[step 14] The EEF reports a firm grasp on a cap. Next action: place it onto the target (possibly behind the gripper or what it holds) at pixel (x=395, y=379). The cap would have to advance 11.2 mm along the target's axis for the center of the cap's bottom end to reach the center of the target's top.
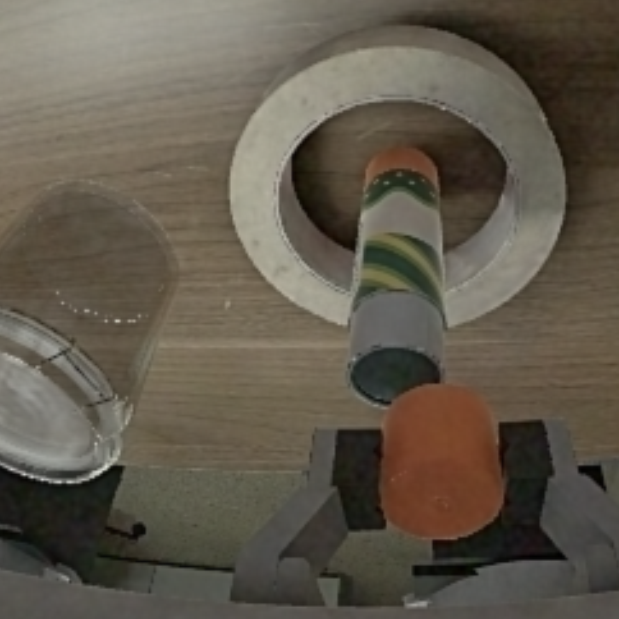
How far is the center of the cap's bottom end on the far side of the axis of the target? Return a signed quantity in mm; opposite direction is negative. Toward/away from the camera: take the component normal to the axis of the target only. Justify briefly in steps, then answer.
Leading end at (438, 427), target at (395, 379)
Gap along the axis ≈ 11.2 mm
Pushed straight on, it lands at (437, 391)
Its miss has a component of 12.6 px further from the camera
Scale that way ≈ 2.65 px/mm
Offset = 12.6 / 2.65 = 4.8 mm
Answer: 4.8

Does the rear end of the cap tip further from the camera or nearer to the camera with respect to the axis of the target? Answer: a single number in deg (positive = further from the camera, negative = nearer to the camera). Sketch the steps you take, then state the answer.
Leading end at (438, 427)
20 mm back along its center line: (440, 488)
If it were straight, that would be at (440, 499)
The difference has a component of 9.4 px nearer to the camera
At about 2.36 px/mm, that's 9.4 / 2.36 = 4.0 mm
Its rear end leans asin(4.0 / 20) = 12° that way, so its leading end points further from the camera
Answer: -12

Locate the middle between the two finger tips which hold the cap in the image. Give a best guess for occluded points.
(440, 437)

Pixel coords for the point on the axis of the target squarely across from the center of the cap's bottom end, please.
(394, 415)
